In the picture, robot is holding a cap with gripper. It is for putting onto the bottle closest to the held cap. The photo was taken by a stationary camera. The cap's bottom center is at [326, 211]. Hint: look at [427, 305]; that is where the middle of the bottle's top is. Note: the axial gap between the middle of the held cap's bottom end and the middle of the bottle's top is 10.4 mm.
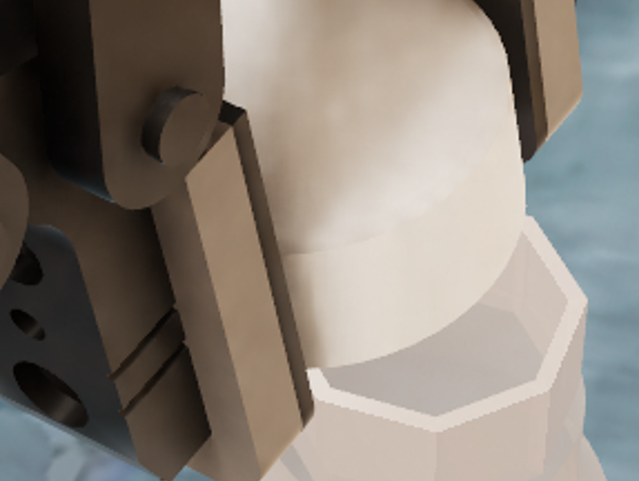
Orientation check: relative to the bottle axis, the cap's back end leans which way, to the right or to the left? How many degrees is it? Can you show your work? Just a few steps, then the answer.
Bottom at [326, 211]
10 mm back along its center line: [308, 124]
If it were straight, that would be at [328, 122]
The difference has a component of 19.3 px to the left
At about 13.64 px/mm, that's 19.3 / 13.64 = 1.4 mm
Its back end leans asin(1.4 / 10) = 8° that way, so its bottom points to the right
Final answer: 8° left
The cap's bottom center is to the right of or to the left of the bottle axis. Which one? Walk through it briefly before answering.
Bottom at [326, 211], bottle at [427, 305]
Gap along the axis ≈ 10.4 mm
Pushed straight on, it lands at [325, 299]
Its miss has a component of 102.4 px to the left
Scale that way ≈ 12.86 px/mm
Offset = 102.4 / 12.86 = 8.0 mm
Final answer: left
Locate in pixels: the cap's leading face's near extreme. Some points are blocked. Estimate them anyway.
[320, 368]
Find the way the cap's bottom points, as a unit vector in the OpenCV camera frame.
[0.01, 0.70, 0.72]
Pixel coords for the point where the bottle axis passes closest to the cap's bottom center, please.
[432, 218]
